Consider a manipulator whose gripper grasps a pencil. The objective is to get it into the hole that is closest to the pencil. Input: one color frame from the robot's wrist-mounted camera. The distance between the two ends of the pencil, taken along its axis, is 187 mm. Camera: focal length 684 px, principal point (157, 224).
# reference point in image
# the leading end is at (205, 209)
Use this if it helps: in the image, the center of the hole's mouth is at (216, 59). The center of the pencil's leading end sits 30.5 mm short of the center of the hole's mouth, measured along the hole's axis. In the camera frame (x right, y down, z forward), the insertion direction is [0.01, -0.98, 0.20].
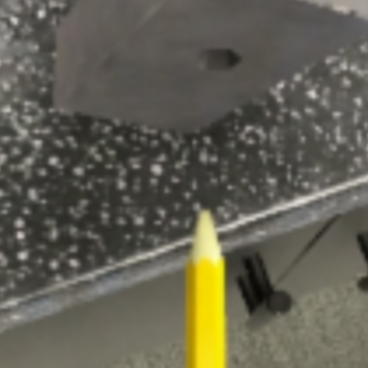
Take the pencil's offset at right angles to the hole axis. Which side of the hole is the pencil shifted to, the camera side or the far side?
The far side, 4.1 mm.
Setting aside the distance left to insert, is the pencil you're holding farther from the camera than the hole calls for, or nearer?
Farther
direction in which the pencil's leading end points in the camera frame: [0.01, -0.99, 0.16]
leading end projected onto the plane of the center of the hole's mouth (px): (204, 68)
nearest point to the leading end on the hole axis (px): (217, 204)
